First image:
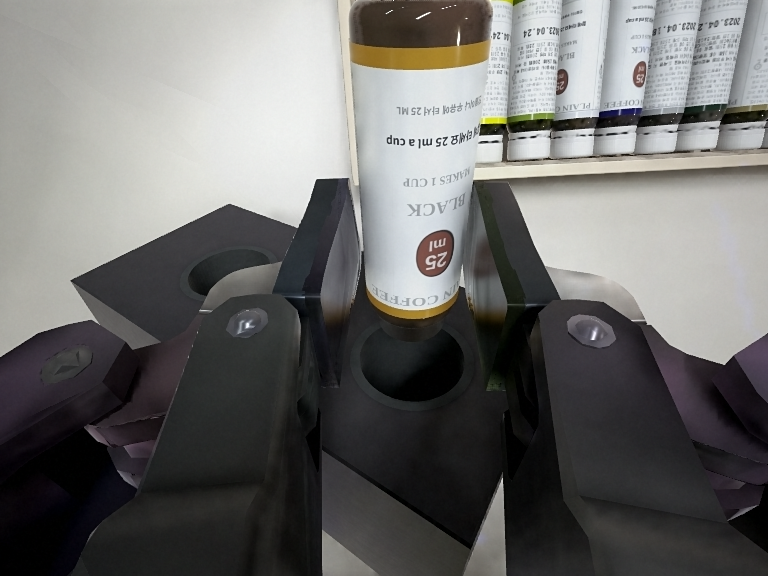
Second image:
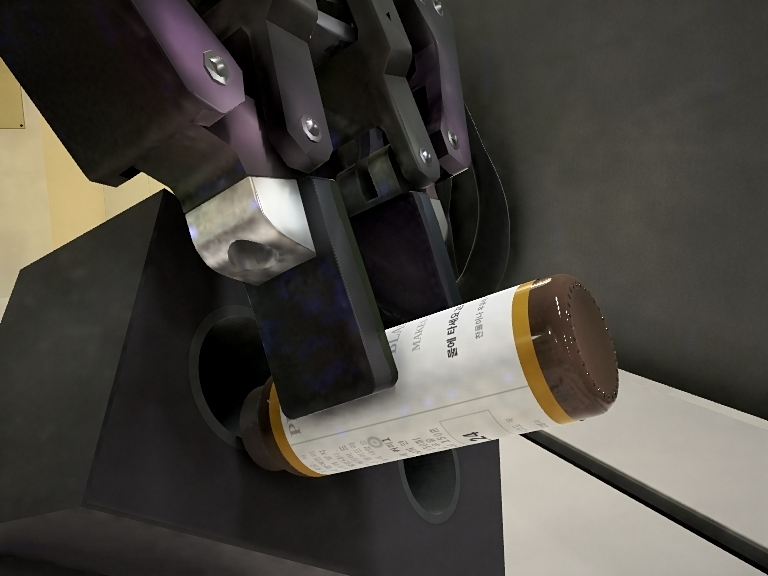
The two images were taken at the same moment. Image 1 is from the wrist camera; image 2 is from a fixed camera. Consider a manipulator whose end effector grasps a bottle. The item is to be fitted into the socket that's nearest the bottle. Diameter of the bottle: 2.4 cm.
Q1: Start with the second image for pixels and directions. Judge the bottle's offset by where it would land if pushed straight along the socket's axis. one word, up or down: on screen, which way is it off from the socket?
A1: down
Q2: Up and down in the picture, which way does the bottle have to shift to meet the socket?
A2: Up
